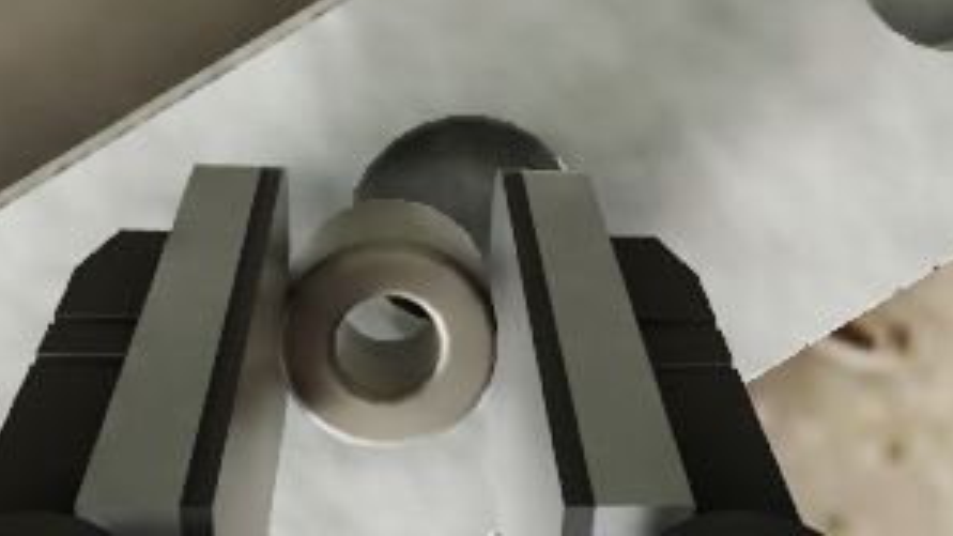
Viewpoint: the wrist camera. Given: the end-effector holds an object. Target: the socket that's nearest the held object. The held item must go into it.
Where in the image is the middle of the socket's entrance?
(466, 233)
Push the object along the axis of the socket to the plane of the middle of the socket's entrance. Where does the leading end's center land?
(388, 285)
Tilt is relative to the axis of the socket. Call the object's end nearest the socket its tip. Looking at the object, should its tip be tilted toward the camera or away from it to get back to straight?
away
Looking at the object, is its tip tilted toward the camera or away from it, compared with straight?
toward
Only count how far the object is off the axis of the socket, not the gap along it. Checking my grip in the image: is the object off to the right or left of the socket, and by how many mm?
Left, 7.4 mm
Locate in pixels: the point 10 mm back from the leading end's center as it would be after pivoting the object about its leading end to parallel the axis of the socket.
(390, 333)
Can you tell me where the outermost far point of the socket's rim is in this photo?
(485, 346)
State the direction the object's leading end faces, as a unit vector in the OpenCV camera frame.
[-0.05, -0.21, 0.98]
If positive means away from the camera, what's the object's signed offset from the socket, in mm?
+3.3 mm
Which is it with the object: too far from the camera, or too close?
Too far from the camera, 3.3 mm.
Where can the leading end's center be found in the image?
(388, 293)
